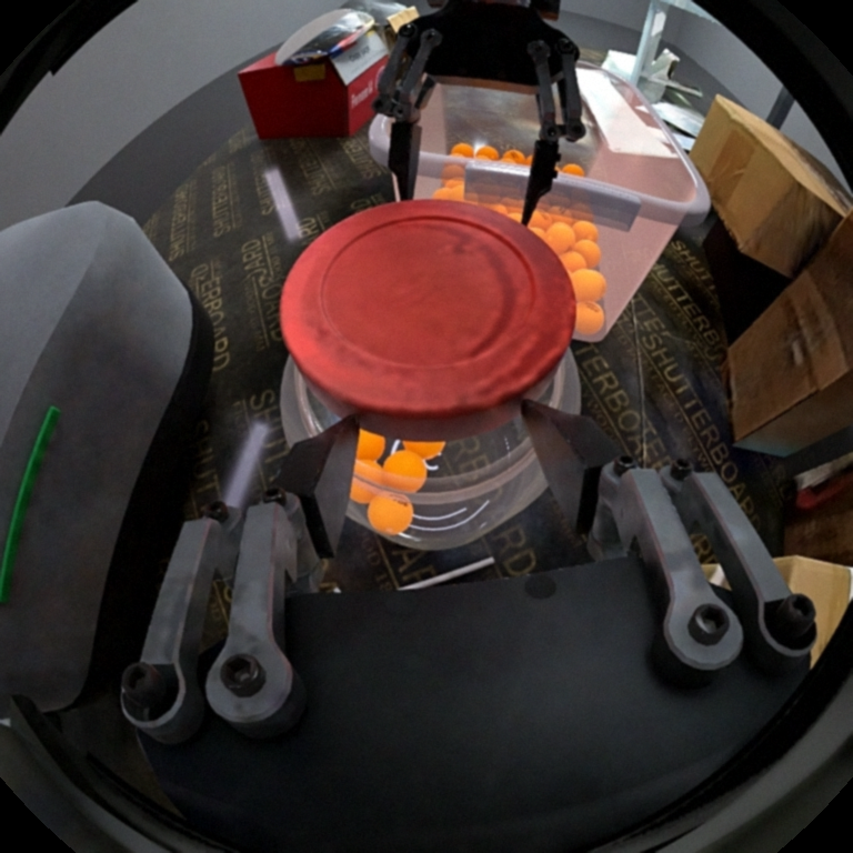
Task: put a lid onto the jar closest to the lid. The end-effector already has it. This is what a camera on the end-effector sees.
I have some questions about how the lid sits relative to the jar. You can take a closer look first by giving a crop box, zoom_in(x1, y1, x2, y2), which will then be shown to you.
zoom_in(200, 140, 630, 570)
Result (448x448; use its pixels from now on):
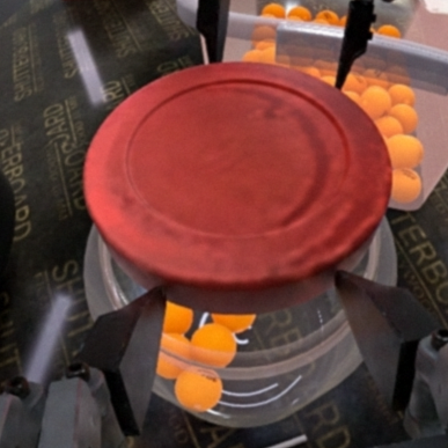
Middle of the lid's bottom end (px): [237, 179]
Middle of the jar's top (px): [238, 216]
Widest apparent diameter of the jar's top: 283 px
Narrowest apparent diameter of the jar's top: 243 px
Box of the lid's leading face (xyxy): [96, 93, 379, 314]
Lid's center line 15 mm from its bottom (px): [237, 156]
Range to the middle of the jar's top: 18.8 cm
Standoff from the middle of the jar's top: 18 mm
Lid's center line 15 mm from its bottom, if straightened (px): [237, 157]
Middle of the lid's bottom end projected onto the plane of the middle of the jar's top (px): [238, 201]
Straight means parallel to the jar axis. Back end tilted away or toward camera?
away
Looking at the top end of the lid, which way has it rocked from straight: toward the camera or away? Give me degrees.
Away from the camera, 3°
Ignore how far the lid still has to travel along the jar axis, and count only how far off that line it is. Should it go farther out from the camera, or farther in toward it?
Farther in toward the camera, 8 mm.
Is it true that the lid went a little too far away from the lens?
Yes
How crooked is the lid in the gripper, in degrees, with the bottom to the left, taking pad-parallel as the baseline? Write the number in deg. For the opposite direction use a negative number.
+2
